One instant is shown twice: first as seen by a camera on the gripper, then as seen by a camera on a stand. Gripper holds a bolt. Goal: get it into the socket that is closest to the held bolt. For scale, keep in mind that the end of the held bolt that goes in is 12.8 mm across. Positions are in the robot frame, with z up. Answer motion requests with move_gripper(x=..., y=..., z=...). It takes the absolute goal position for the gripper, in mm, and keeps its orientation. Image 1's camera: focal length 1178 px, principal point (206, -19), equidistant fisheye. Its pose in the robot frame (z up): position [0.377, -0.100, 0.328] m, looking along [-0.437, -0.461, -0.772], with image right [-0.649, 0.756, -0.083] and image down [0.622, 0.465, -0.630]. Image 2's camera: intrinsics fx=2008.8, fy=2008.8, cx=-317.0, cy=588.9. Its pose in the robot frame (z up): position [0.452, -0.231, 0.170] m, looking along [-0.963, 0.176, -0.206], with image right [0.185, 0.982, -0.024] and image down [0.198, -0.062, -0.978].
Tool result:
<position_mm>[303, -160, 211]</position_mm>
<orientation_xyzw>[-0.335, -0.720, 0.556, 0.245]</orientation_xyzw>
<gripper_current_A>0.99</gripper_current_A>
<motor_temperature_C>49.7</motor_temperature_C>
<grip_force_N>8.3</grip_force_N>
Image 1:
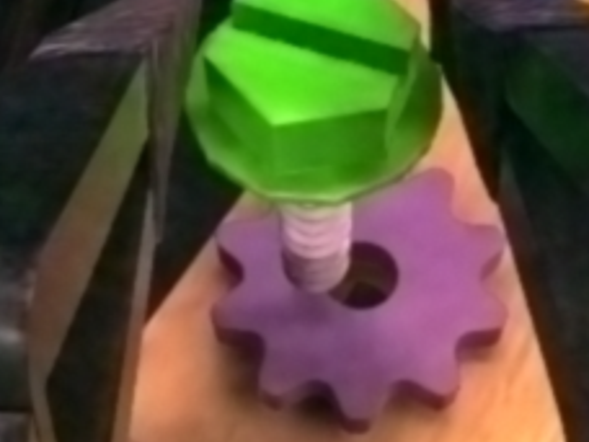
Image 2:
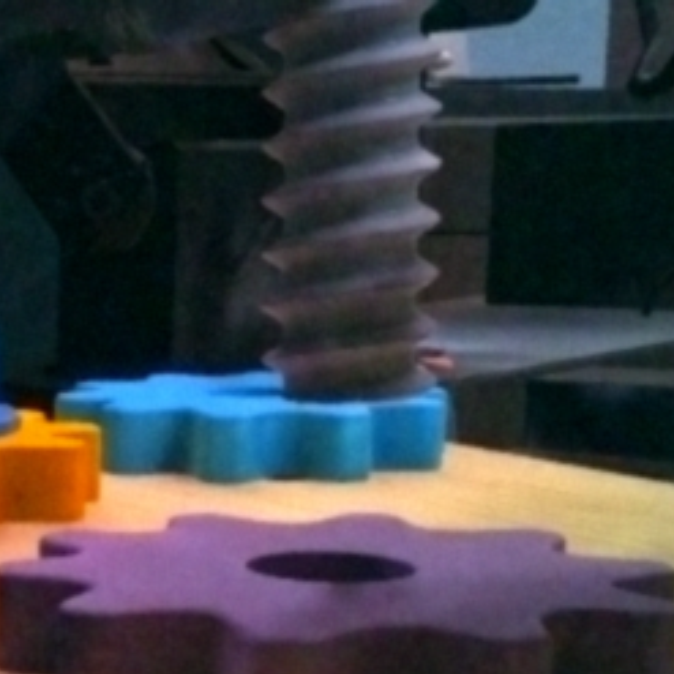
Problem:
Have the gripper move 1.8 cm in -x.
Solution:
move_gripper(x=285, y=-160, z=211)
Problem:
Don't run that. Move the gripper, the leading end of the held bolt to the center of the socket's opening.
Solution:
move_gripper(x=294, y=-157, z=196)
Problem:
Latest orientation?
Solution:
[-0.335, -0.720, 0.556, 0.245]
